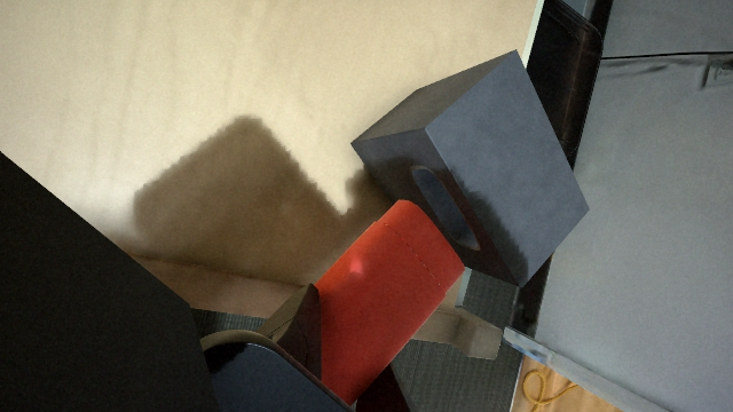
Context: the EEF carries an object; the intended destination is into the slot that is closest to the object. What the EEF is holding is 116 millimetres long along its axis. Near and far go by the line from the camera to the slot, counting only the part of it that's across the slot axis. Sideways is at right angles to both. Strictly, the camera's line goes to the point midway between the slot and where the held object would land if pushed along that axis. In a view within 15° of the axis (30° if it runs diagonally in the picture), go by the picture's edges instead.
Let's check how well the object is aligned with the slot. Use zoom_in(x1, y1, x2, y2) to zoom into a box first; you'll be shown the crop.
zoom_in(280, 92, 600, 412)
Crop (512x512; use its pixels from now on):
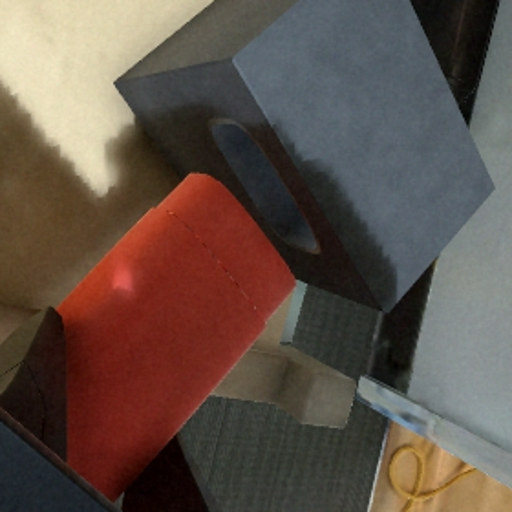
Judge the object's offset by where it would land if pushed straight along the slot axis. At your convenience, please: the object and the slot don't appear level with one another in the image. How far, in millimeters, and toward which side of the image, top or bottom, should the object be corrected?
Toward the top, 4.2 mm
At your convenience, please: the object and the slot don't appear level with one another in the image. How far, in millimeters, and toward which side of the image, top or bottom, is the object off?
Toward the bottom, 4.2 mm
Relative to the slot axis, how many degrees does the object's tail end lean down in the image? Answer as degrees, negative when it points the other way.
3.0
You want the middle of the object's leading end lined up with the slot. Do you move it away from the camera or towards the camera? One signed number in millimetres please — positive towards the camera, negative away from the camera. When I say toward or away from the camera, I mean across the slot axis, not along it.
-1.6
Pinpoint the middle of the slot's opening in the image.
(263, 188)
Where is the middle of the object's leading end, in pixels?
(244, 230)
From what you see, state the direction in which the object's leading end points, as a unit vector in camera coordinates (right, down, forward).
[0.69, -0.68, 0.26]
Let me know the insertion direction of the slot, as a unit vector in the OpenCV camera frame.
[0.72, -0.64, 0.26]
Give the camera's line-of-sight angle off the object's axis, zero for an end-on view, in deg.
71.1
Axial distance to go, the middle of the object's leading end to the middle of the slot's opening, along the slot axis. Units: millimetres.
12.8 mm
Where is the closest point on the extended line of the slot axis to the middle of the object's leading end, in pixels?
(231, 219)
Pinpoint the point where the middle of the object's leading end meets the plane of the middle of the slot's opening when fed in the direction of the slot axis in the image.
(277, 197)
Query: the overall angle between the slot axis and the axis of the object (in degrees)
3.1
